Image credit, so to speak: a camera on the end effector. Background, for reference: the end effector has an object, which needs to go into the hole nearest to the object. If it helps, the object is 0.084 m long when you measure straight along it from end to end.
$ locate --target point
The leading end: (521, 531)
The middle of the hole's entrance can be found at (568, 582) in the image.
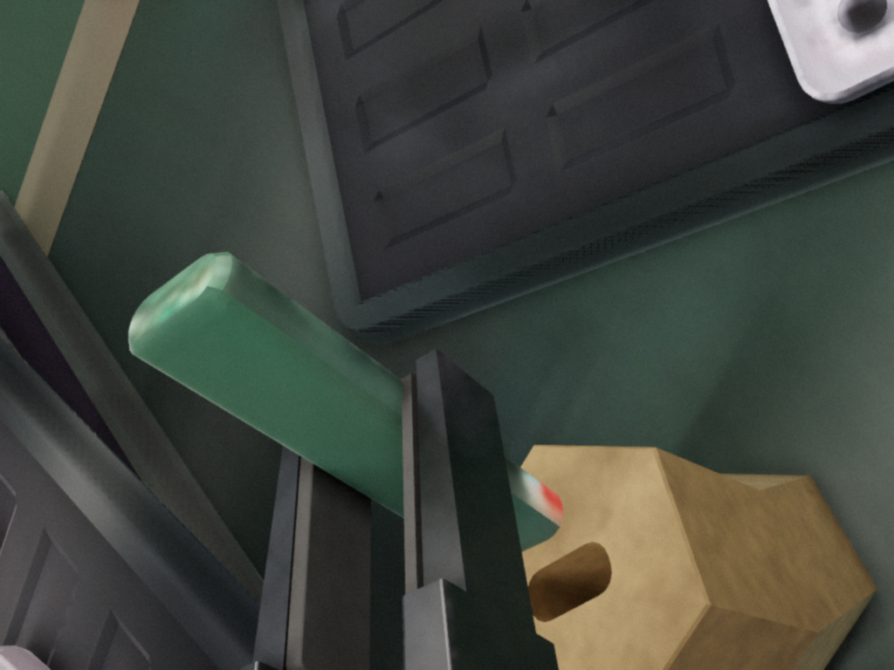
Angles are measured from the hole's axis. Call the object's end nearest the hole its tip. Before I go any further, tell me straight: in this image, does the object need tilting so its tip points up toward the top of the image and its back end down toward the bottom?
Yes
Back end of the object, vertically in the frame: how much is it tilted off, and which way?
12°, up
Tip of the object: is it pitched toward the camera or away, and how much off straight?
Away, 3°
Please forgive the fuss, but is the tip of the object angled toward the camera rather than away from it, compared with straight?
No
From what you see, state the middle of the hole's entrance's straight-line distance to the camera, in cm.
19.7 cm
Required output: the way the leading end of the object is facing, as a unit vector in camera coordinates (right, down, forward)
[0.62, 0.51, 0.60]
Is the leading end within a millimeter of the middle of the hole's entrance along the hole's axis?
No
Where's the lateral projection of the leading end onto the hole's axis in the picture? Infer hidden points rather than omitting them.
(514, 569)
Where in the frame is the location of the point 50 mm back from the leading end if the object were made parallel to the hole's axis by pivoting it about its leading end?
(306, 471)
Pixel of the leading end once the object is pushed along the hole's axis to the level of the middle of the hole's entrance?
(574, 546)
